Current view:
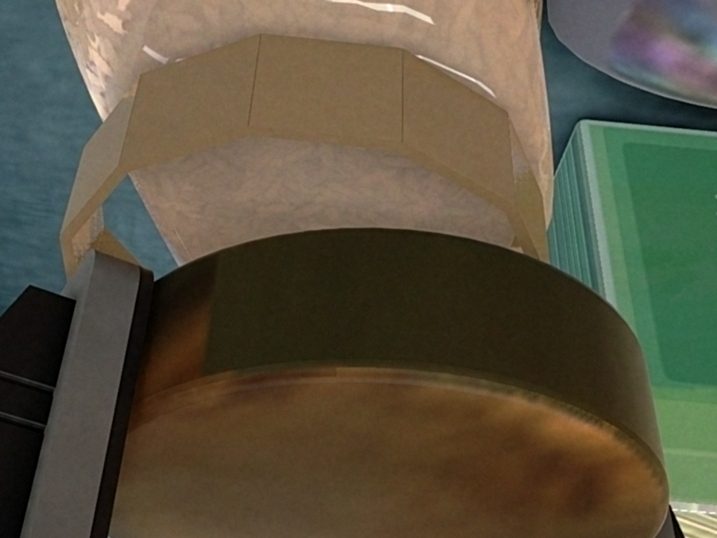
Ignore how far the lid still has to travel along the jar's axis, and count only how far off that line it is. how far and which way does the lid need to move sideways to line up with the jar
8.8 mm left
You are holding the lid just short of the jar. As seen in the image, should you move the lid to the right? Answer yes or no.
No
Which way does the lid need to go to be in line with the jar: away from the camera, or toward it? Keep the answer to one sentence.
It needs to go toward the camera.
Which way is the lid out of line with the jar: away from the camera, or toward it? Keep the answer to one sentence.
It is out of line away from the camera.
